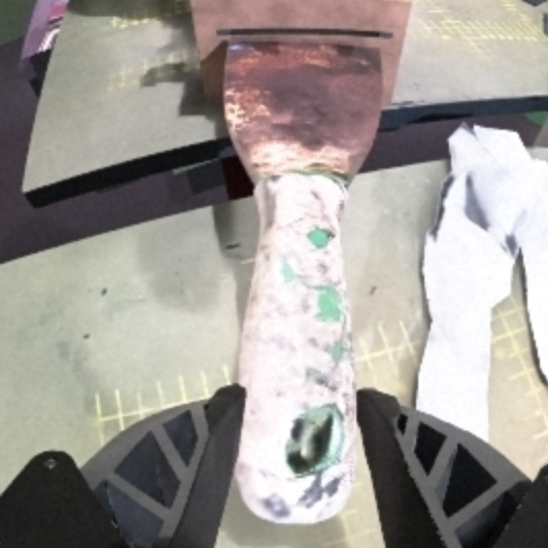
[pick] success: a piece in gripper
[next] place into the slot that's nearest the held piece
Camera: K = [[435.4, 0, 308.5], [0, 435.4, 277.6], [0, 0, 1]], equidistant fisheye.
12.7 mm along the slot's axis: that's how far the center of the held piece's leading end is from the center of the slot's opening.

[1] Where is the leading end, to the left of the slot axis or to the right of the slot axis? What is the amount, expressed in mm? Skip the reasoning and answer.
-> Left, 0.4 mm

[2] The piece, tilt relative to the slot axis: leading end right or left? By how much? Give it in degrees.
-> Right, 1°

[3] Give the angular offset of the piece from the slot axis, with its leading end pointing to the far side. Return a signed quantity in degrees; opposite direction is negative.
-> 1
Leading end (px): (304, 42)
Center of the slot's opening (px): (305, 31)
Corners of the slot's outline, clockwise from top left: (229, 29), (379, 31), (379, 37), (230, 35)
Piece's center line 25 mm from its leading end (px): (304, 67)
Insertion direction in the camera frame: [-0.02, -0.88, 0.47]
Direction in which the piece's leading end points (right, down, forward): [0.00, -0.87, 0.49]
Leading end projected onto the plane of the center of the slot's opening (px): (304, 31)
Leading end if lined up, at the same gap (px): (305, 42)
